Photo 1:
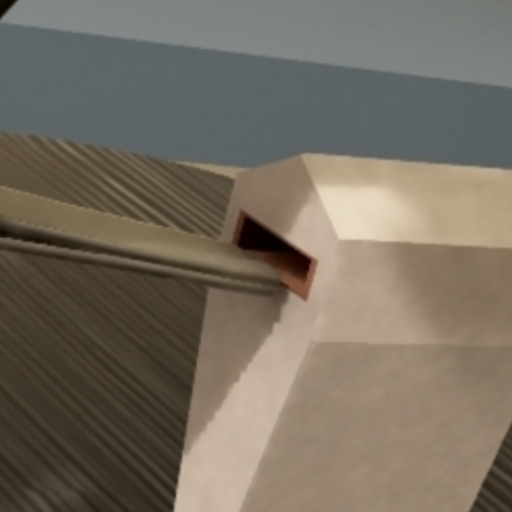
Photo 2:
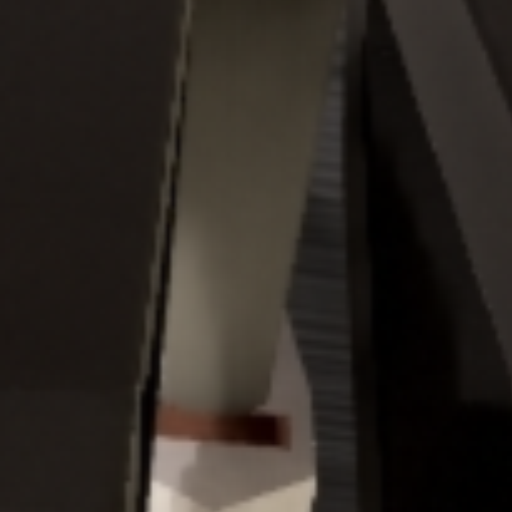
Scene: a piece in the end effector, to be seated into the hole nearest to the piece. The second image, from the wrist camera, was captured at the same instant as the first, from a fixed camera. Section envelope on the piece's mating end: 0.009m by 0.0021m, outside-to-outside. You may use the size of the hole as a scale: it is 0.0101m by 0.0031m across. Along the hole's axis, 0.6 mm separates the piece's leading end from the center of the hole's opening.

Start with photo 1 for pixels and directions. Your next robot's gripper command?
Swing the piece's tail end 7° down in the image and 8° away from the camera, pivoting on its leading end. Shift the piece 2 mm up in the image and 1 mm toward the camera. Then guide it straight in.
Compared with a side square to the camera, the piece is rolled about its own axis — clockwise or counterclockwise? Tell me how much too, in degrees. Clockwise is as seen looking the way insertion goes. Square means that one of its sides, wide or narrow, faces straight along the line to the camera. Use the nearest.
clockwise, 15°
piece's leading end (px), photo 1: (261, 272)
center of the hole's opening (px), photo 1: (273, 254)
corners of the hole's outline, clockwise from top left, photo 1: (245, 215), (311, 259), (301, 295), (235, 249)
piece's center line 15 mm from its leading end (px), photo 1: (128, 244)
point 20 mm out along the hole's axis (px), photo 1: (69, 244)
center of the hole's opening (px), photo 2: (212, 425)
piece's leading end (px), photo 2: (214, 402)
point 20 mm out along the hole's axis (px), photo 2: (255, 221)
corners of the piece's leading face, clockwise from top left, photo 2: (162, 390), (266, 395), (266, 415), (161, 410)
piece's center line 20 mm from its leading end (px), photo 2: (232, 229)
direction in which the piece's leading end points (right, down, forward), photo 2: [-0.09, 0.63, 0.77]
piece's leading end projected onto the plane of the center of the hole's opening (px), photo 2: (212, 409)
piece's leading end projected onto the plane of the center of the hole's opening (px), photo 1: (267, 273)
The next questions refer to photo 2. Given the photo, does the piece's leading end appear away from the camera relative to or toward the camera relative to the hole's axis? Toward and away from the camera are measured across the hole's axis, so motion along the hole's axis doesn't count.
away
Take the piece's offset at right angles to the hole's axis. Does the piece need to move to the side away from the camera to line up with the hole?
No
